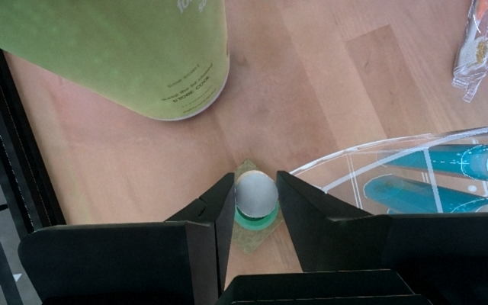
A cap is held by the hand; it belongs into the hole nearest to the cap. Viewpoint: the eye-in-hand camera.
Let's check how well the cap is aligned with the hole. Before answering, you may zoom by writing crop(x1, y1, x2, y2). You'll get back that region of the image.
crop(200, 120, 340, 260)
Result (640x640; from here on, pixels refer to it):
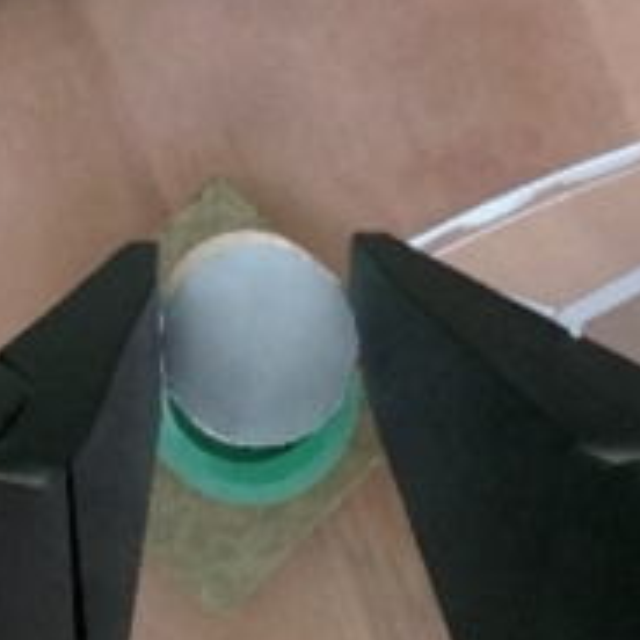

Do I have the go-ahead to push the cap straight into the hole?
Not yet. Move the cap 2.7 mm to the right and 16.0 mm toward the bottom of the picture. Then guide it straight in.
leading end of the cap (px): (247, 320)
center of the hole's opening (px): (251, 394)
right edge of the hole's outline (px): (340, 394)
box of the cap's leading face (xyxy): [158, 230, 336, 410]
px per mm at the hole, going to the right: 6.2
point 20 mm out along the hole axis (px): (263, 429)
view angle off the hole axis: 14 degrees

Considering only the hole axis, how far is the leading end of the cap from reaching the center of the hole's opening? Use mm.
Unclear when looking along the axis: roughly 16 to 32 mm. A look from the side would settle it.
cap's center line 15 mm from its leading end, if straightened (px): (257, 340)
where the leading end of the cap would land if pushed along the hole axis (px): (234, 294)
